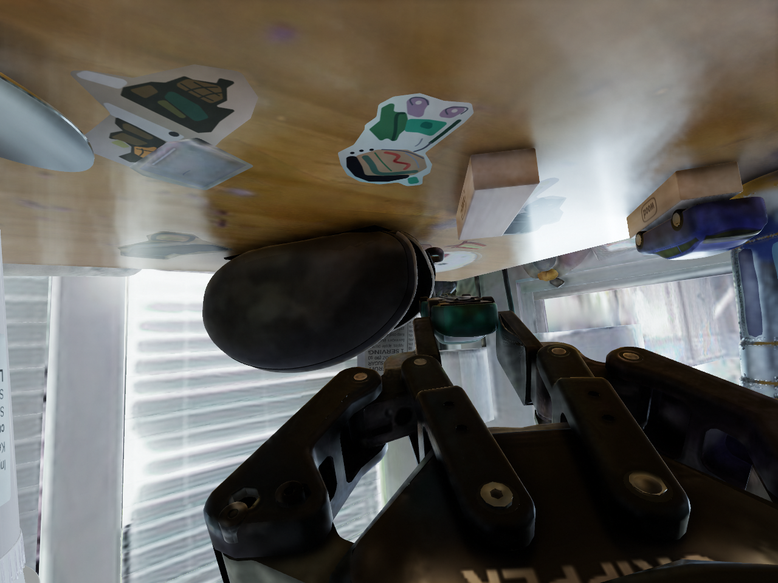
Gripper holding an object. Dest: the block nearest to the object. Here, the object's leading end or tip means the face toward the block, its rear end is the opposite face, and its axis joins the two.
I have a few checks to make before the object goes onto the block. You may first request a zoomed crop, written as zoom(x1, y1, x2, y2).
zoom(290, 100, 560, 370)
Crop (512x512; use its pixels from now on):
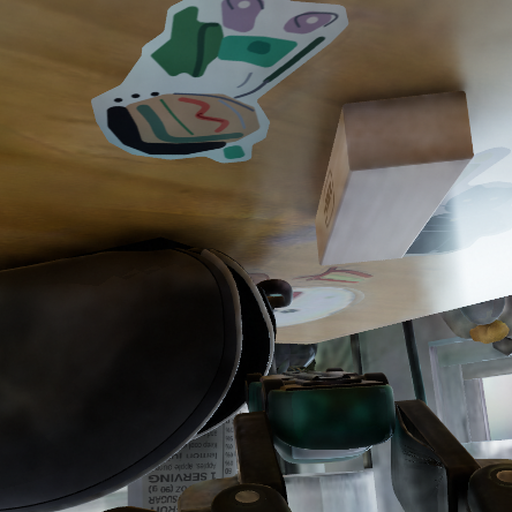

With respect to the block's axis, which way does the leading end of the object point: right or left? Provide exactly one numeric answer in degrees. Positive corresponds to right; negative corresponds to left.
1.8

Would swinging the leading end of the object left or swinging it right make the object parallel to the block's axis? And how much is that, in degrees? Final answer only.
1.8° left

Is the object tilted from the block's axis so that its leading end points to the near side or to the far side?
near side

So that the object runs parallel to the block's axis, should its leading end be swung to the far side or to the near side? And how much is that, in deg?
8.0° to the far side

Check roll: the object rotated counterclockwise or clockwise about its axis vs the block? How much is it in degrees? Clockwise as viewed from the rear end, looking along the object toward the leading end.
5.1° clockwise

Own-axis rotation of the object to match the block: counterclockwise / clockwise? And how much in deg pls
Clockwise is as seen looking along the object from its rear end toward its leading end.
5.1° counterclockwise
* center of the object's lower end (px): x=307, y=372
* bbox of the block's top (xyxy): [318, 157, 477, 266]
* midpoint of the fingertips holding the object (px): x=326, y=447
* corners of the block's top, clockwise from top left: x=348, y=170, x=477, y=157, x=403, y=258, x=318, y=266
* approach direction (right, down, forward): [-0.08, -0.99, 0.13]
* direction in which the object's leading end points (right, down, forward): [-0.07, -1.00, -0.01]
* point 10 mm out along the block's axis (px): x=385, y=262
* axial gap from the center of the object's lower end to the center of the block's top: 35 mm
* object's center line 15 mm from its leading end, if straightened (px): x=313, y=433
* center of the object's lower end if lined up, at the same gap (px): x=397, y=363
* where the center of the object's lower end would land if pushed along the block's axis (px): x=293, y=233
